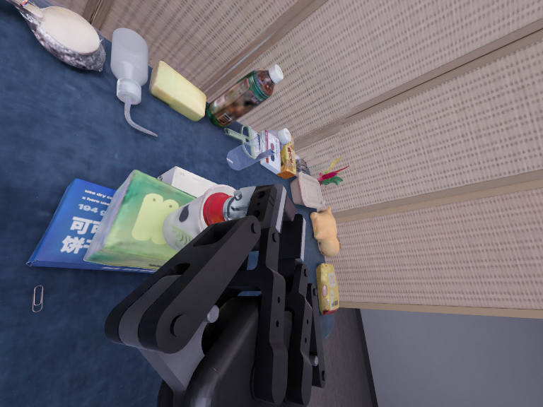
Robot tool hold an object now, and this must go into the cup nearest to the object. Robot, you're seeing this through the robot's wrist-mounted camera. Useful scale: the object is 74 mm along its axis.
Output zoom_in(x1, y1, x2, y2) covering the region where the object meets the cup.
zoom_in(120, 100, 340, 320)
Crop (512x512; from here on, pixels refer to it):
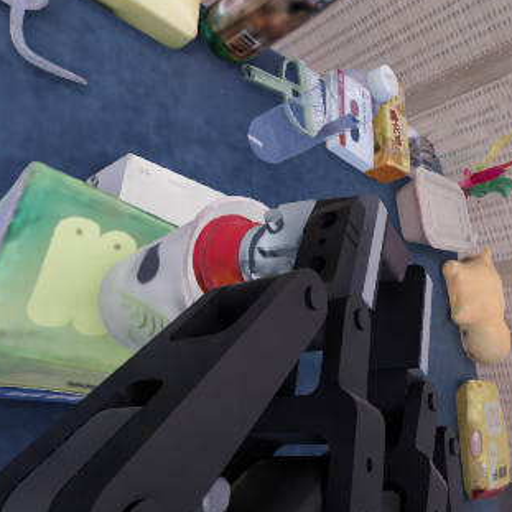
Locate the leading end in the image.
(228, 260)
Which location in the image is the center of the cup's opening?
(252, 275)
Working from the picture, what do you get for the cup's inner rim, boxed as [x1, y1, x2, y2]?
[186, 202, 303, 352]
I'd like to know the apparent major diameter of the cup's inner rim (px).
153
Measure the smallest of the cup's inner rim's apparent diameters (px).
114
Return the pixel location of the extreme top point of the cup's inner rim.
(231, 202)
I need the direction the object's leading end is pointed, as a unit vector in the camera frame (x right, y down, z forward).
[-0.83, 0.07, 0.56]
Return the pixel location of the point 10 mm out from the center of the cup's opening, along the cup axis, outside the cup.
(268, 271)
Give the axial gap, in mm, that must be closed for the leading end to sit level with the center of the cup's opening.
10.0 mm
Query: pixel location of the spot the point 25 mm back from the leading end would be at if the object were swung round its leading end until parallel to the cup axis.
(271, 247)
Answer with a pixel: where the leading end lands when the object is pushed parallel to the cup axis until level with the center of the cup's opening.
(212, 265)
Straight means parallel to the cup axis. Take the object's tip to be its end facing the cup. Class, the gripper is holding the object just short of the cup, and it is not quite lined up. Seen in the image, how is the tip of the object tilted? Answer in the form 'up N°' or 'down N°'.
up 9°
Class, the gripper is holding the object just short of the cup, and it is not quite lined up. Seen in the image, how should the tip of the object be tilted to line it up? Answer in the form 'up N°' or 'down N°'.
down 9°
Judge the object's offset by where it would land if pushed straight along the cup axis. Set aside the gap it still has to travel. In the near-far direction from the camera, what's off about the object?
It's too near the camera.
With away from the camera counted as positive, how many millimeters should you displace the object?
20.3 mm
